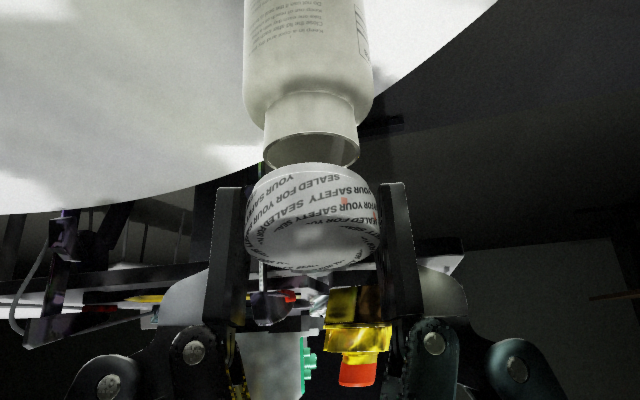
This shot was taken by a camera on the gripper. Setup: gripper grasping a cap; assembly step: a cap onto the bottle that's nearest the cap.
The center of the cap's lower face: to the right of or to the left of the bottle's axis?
Left
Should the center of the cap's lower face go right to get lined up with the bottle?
Yes
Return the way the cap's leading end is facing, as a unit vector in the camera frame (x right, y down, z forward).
[-0.04, -0.86, 0.52]
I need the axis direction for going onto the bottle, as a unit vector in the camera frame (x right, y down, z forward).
[-0.05, -0.94, 0.34]
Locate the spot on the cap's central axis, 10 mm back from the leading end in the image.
(312, 225)
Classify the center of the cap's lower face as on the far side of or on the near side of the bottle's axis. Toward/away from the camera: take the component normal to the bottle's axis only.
Near side
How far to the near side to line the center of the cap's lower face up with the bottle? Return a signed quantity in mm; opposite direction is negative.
-1.9
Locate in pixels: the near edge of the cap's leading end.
(309, 161)
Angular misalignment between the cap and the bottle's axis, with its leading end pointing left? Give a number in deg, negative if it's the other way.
0
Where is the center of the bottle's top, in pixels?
(311, 157)
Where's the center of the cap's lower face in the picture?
(311, 197)
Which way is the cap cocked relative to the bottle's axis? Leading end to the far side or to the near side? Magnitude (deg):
11° to the far side
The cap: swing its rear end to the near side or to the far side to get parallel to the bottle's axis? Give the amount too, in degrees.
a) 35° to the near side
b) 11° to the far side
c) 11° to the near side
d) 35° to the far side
b
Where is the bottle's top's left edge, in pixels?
(262, 159)
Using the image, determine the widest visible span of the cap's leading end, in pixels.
118
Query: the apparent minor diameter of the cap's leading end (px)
62
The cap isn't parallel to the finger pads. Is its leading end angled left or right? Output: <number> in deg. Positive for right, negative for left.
0
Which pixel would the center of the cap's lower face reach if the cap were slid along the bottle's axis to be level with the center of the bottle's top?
(309, 154)
